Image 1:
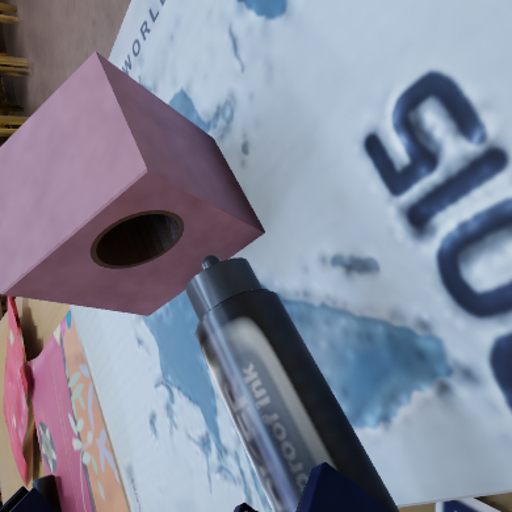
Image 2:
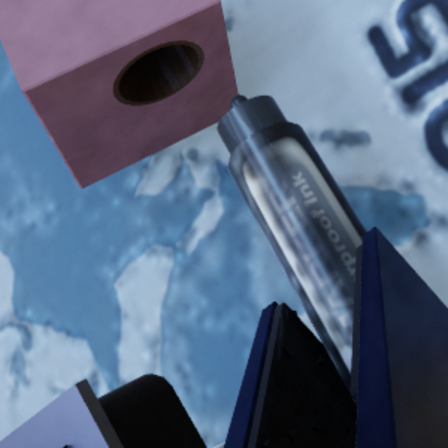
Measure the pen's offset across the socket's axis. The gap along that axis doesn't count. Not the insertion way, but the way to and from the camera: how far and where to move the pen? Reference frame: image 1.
4.2 mm farther from the camera
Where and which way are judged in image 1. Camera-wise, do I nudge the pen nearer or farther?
farther
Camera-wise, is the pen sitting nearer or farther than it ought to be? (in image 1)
nearer
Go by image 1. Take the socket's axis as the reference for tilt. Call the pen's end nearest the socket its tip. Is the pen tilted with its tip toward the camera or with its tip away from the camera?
It's tilted 1.8° with its tip toward the camera.
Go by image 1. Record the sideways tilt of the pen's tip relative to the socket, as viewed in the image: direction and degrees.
Left, 1.7°
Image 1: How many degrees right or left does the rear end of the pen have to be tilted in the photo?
1.7° left.
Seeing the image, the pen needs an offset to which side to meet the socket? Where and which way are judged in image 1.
The left
